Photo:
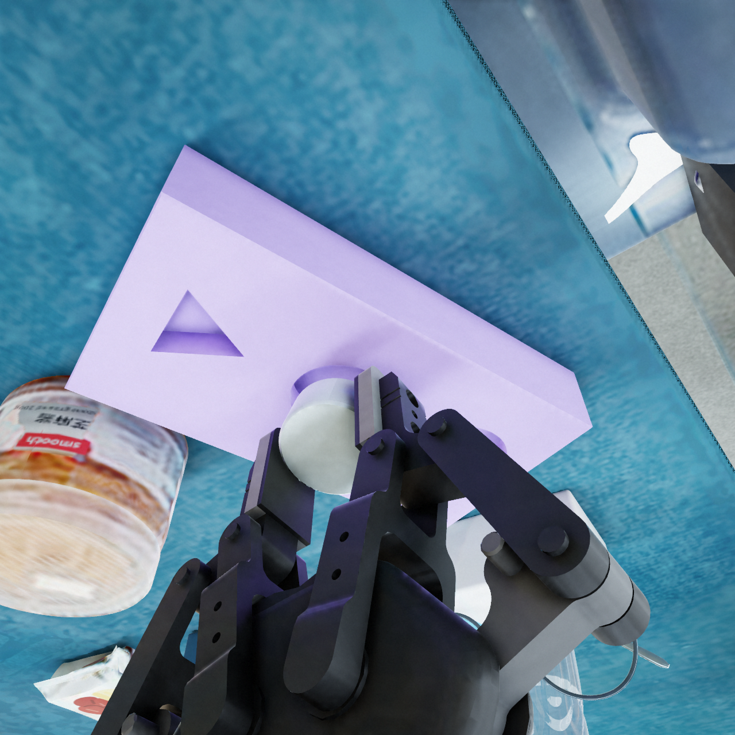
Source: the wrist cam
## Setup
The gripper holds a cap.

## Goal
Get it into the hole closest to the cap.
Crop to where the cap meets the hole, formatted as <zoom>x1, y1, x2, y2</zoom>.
<zoom>240, 300, 460, 520</zoom>
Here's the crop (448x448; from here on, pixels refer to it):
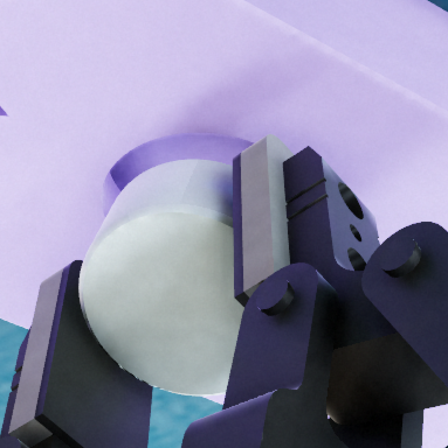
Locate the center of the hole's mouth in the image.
(205, 206)
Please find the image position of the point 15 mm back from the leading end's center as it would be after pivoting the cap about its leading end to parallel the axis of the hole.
(201, 323)
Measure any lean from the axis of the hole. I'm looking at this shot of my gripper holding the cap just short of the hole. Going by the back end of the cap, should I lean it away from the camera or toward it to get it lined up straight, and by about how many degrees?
Away from the camera, 21°
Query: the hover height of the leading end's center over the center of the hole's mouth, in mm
14.3 mm
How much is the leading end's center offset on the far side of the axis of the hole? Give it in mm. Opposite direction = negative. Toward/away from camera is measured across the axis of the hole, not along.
-4.1
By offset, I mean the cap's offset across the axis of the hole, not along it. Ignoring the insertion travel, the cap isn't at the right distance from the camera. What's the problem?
It's too close to the camera.
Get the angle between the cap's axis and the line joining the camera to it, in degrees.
29°
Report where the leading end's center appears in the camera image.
(205, 252)
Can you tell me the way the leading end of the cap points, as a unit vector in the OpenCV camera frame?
[0.13, -0.37, 0.92]
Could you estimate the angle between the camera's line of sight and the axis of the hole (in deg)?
47°
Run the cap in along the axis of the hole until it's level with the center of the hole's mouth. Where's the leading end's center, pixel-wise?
(207, 190)
